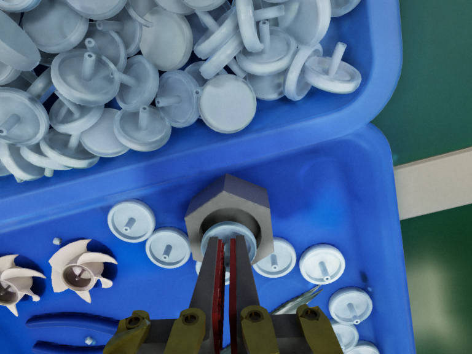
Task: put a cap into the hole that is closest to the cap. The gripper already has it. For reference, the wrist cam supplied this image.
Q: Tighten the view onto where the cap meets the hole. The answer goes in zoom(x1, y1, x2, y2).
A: zoom(160, 180, 290, 310)
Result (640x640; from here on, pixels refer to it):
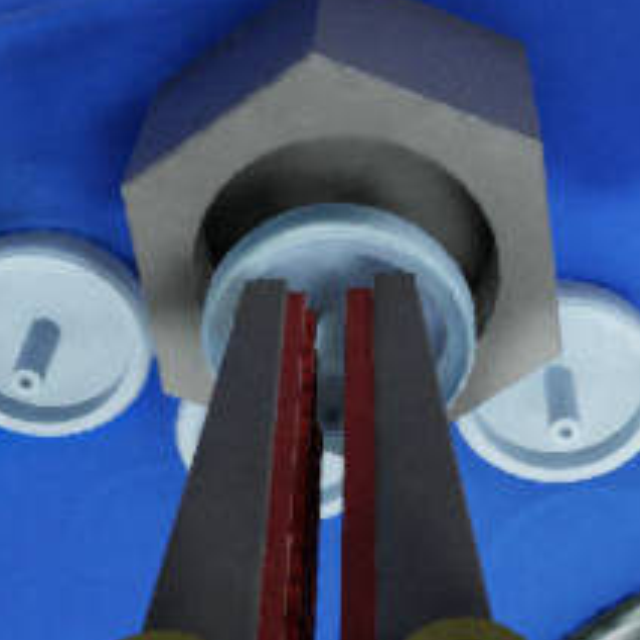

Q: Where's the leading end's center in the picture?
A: [340, 312]

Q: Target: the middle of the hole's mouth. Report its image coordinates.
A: [345, 274]

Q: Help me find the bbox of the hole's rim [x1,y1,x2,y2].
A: [192, 135, 499, 404]

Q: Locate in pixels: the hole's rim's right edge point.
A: [499, 286]

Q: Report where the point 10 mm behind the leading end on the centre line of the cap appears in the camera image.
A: [336, 364]

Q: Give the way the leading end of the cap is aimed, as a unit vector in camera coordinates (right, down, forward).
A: [0.03, -0.40, 0.92]

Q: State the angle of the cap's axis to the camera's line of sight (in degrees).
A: 35°

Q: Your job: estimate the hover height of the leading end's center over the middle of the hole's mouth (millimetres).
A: 4 mm

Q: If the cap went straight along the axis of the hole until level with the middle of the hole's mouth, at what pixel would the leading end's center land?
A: [341, 294]

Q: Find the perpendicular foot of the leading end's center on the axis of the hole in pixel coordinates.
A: [344, 291]

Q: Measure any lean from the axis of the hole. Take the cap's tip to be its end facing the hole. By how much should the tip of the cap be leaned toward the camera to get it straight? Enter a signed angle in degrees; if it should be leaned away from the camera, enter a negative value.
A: -3°

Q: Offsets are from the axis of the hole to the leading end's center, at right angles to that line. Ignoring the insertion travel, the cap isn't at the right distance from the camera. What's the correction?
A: Bring it closer to the camera.
